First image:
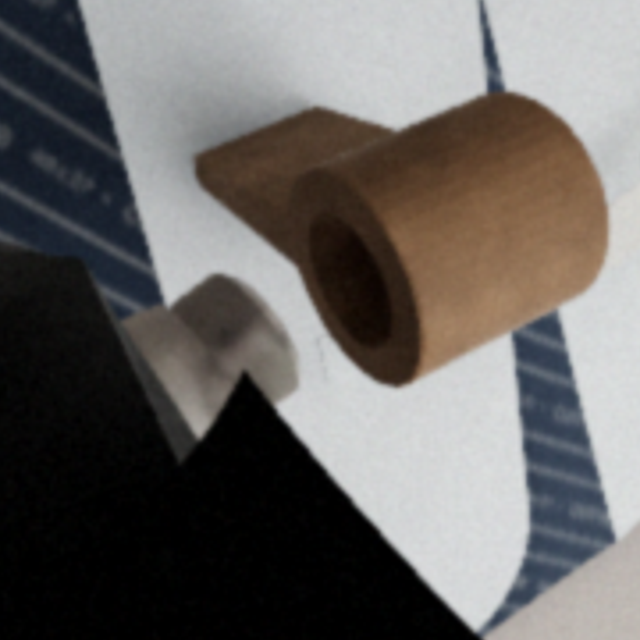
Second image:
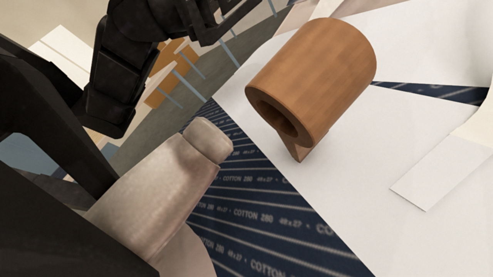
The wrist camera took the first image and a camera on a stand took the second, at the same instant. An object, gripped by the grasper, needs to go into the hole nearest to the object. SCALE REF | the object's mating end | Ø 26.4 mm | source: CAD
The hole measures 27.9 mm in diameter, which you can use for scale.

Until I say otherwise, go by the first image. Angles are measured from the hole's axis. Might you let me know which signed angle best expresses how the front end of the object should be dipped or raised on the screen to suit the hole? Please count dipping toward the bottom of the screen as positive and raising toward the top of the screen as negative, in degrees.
+10°
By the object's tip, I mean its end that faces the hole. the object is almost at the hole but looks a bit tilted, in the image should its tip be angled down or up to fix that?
its tip should be angled down.
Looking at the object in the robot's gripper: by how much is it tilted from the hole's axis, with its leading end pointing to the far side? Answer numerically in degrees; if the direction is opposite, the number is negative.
+1
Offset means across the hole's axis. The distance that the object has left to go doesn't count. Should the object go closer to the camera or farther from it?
Farther
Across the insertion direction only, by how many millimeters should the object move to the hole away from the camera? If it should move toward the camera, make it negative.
+17.8 mm
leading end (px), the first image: (262, 326)
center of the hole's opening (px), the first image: (347, 282)
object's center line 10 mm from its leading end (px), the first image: (212, 362)
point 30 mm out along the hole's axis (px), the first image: (207, 348)
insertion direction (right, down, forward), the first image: [0.89, -0.42, 0.20]
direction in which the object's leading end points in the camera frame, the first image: [0.80, -0.57, 0.22]
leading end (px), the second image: (217, 130)
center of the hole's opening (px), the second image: (275, 119)
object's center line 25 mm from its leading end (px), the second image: (179, 173)
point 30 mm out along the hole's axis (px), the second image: (236, 162)
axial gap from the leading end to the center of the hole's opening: 24.1 mm
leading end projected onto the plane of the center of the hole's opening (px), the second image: (252, 93)
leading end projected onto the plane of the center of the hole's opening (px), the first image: (390, 266)
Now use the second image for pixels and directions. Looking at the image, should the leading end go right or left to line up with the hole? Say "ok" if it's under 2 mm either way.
right
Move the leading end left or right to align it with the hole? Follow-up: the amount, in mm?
right, 17.0 mm
